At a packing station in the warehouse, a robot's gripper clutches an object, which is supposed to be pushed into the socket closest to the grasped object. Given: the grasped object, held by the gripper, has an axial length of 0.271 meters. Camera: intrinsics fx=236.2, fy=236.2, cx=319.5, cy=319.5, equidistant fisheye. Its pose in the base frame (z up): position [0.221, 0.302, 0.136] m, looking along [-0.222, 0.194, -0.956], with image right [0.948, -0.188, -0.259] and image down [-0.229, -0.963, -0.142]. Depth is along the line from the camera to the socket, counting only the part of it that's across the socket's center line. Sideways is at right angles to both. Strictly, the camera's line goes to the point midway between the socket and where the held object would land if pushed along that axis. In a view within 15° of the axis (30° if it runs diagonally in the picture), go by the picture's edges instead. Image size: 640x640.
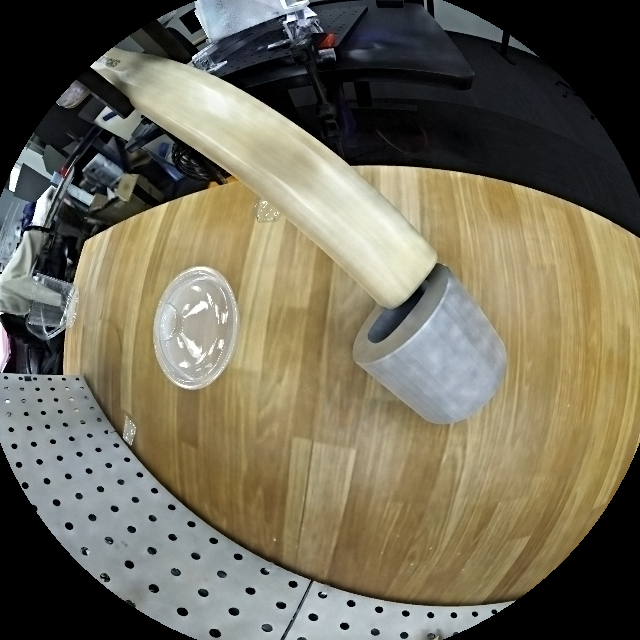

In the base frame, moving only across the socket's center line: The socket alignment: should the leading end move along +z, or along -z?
+z

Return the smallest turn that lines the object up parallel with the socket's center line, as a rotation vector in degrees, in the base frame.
[-4, -3, 0]

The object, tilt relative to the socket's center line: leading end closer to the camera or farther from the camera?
farther

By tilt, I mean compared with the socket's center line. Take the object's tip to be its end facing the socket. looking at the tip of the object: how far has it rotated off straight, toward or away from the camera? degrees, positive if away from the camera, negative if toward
+5°

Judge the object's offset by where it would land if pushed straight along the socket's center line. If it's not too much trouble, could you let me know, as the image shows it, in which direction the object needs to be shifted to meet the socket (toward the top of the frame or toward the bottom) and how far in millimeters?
Toward the bottom of the frame, 10.4 mm

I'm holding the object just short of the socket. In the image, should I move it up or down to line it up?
down

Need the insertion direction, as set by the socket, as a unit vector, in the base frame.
[0.54, -0.73, -0.42]

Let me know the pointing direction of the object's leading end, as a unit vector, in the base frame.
[0.51, -0.70, -0.50]
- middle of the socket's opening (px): [396, 309]
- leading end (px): [410, 281]
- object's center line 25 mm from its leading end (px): [360, 229]
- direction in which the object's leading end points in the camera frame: [0.74, 0.63, 0.23]
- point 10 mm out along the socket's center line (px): [376, 290]
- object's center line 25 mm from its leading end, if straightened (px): [358, 231]
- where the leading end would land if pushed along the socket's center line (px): [414, 285]
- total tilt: 5°
